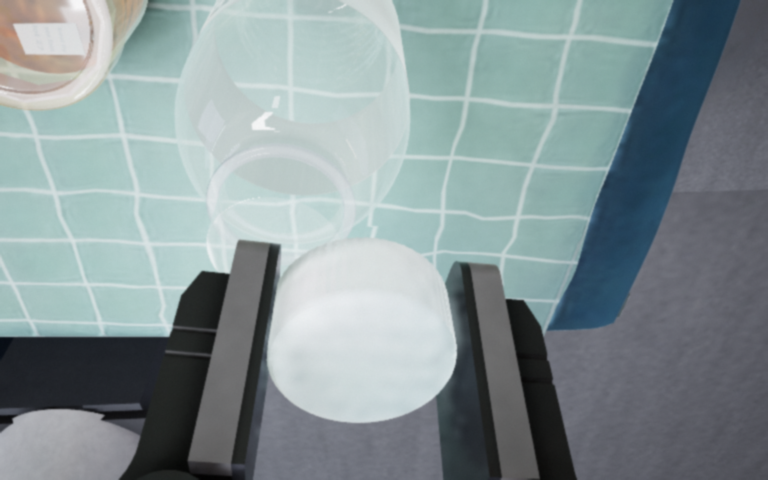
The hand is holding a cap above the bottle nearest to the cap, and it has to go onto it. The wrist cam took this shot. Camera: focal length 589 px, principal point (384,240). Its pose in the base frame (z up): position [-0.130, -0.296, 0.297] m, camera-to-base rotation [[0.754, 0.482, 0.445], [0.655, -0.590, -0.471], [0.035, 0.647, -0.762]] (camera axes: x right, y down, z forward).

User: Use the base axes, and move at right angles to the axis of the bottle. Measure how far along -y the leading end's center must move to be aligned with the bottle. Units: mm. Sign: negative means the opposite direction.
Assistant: 10.7
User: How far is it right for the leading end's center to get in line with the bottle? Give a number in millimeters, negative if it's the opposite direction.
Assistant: -16.4
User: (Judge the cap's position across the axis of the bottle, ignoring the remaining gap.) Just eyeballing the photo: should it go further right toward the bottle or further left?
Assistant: It should go further left.
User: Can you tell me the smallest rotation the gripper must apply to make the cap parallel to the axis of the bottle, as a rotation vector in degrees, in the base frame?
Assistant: [4, 2, 0]
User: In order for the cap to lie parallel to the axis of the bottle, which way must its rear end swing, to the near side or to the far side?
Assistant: Far side
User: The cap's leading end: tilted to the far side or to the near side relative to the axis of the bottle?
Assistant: Far side
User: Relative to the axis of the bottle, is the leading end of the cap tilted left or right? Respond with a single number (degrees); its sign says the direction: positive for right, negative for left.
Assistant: 0
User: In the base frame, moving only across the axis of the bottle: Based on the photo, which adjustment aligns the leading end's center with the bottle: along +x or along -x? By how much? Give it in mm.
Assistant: -x, 12.6 mm
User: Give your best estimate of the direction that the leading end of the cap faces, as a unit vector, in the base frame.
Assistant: [0.03, -0.06, -1.00]
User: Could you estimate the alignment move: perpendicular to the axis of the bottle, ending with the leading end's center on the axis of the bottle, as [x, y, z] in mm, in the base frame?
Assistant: [-12.6, -10.7, 0.0]
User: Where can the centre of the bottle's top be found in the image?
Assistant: (275,251)
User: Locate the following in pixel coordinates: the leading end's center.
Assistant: (360,306)
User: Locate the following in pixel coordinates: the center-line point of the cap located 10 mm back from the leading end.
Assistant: (362,348)
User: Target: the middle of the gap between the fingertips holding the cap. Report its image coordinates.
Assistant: (363,313)
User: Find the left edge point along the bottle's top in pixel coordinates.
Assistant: (205,246)
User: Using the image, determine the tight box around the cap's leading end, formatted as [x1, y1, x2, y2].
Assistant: [272, 235, 447, 365]
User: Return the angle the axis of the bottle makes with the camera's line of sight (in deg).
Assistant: 42 deg
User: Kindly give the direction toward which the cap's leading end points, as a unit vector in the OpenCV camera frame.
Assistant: [-0.05, -0.59, 0.81]
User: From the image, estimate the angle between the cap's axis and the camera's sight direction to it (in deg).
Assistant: 43 deg
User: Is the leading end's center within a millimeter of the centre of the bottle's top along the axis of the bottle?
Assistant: No
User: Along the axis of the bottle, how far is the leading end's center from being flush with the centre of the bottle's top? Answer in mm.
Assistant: 14.8 mm
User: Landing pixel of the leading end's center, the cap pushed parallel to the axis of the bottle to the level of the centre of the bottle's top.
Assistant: (360,250)
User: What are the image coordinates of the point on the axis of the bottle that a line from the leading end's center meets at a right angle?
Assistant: (266,308)
